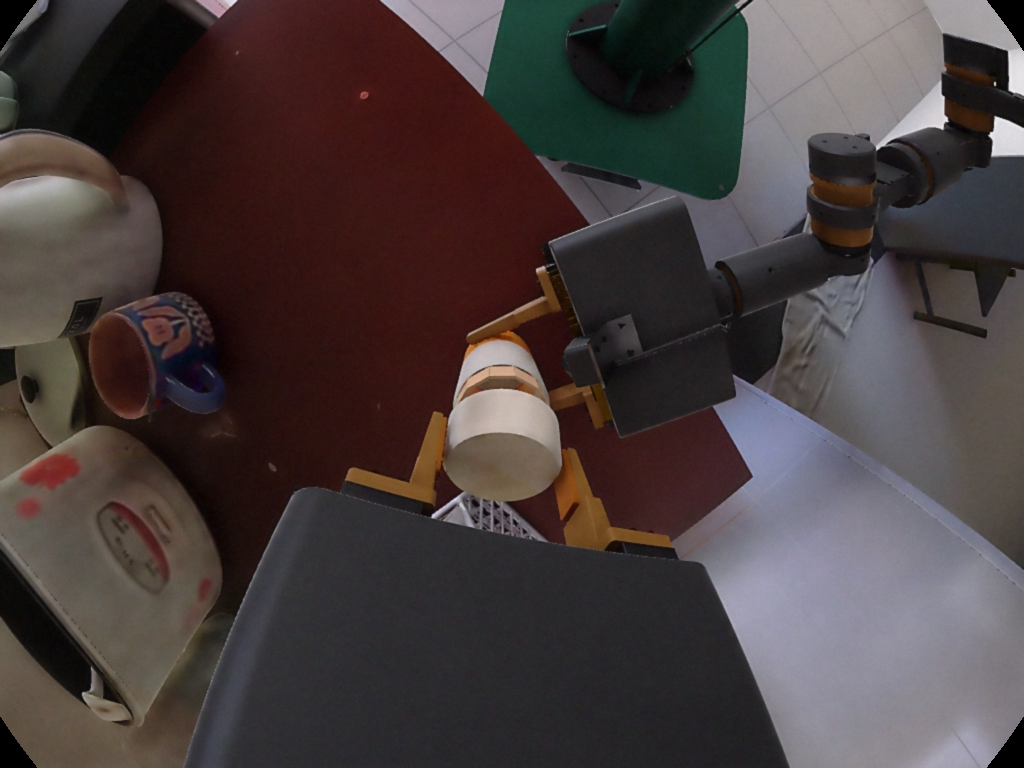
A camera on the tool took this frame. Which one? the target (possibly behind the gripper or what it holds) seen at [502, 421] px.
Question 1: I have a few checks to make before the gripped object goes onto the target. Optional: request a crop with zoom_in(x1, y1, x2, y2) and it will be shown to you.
zoom_in(440, 330, 620, 510)
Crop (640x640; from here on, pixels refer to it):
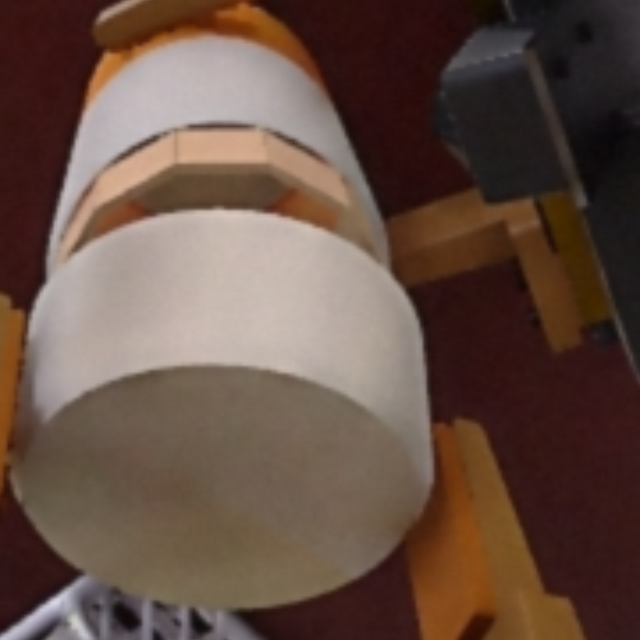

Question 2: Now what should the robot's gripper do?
Tilt the gripped object's tail end 5° right and 23° closer to the camera, pivoting on its leading end. Then slide it straight on.

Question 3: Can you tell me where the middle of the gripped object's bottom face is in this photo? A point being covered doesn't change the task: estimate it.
(224,358)

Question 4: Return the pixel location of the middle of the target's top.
(222,326)

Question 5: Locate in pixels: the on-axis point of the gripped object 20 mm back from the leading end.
(219,478)

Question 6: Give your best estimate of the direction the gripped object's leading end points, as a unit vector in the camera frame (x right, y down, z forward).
[0.02, -0.65, 0.76]

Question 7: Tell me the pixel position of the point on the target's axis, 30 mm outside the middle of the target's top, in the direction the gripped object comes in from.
(229,421)

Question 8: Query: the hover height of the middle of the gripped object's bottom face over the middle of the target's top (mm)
11.0 mm

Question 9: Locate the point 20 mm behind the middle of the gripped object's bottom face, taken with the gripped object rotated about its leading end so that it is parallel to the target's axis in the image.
(229,425)

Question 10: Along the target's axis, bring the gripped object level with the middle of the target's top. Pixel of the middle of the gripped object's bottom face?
(222,326)

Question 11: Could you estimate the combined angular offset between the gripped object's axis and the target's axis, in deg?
24°
